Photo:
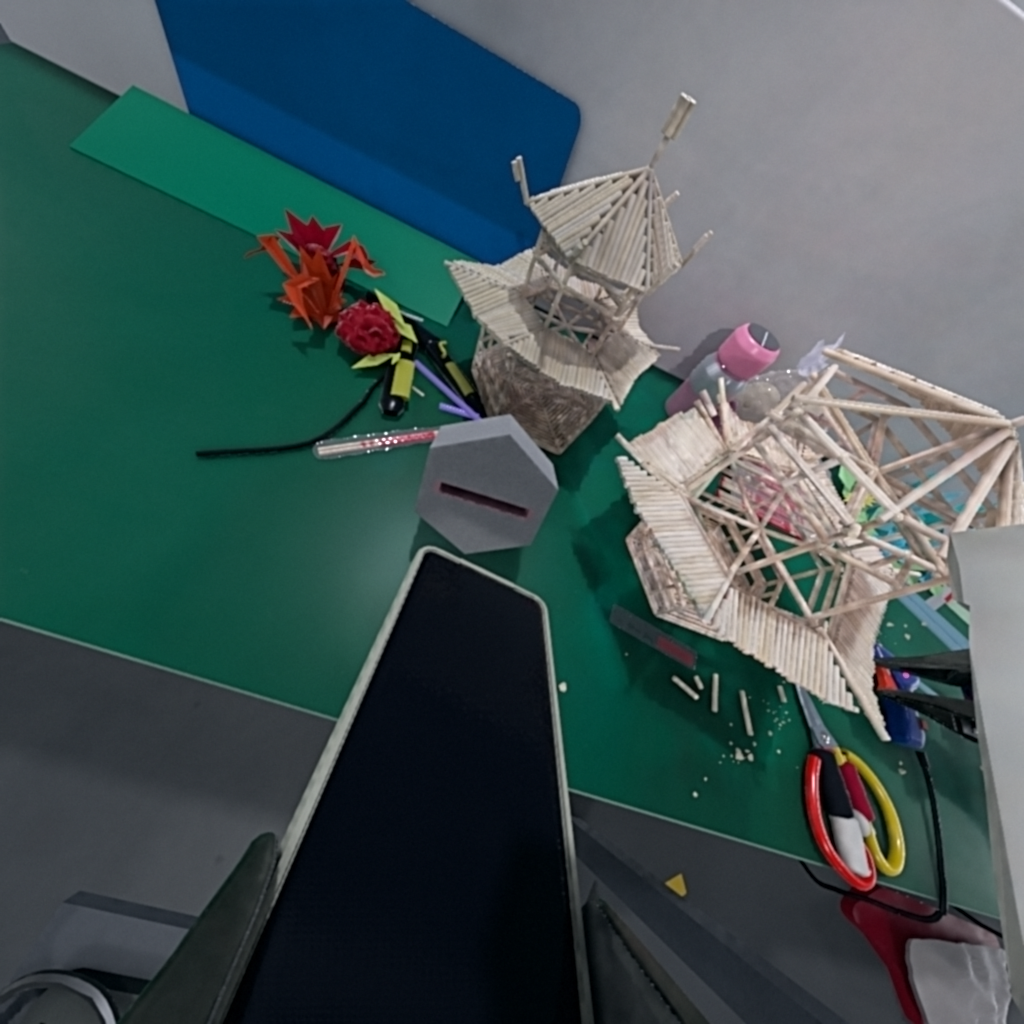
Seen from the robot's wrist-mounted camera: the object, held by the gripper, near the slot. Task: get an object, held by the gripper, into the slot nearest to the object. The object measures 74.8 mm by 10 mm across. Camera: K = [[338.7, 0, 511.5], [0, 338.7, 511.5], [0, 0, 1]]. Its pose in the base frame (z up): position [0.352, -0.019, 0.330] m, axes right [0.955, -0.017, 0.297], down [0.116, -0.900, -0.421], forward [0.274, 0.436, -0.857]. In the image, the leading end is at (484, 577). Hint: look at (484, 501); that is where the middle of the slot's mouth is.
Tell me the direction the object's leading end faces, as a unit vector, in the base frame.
[0.20, 0.80, -0.57]

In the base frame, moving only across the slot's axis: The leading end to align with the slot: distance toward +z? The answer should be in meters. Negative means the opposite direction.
-0.0147

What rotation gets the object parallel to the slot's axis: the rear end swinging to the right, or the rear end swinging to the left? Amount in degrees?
right, 1 degree

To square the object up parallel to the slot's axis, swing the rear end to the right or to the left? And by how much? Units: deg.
right, 1 degree

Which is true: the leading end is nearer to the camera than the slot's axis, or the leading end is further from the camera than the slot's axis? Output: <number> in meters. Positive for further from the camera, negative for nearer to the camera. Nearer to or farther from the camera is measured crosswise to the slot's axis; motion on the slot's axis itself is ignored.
-0.0161

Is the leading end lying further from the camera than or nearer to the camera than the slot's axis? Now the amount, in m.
nearer, 0.0161 m

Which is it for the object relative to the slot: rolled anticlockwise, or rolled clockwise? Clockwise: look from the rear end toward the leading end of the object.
clockwise

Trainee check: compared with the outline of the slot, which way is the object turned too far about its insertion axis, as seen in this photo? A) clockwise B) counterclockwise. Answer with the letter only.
A

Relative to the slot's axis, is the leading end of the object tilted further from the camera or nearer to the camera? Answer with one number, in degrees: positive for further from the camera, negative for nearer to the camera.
6

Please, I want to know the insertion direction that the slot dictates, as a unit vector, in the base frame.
[0.17, 0.86, -0.48]

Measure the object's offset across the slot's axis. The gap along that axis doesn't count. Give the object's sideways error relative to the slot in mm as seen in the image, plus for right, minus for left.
+5.2 mm

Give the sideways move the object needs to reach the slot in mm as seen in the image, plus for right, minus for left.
-5.2 mm

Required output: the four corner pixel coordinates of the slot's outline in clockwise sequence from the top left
(440, 481), (530, 509), (525, 519), (437, 492)

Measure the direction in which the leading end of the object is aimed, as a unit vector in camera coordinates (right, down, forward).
[0.01, -0.46, 0.89]

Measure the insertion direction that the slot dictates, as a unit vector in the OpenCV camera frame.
[0.00, -0.55, 0.84]

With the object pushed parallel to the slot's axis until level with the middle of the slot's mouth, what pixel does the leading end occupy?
(493, 484)

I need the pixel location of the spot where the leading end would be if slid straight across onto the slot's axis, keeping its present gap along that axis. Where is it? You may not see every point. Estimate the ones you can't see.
(472, 597)

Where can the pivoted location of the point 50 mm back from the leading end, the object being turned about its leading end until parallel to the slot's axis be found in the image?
(475, 663)

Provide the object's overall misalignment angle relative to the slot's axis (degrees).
6 degrees
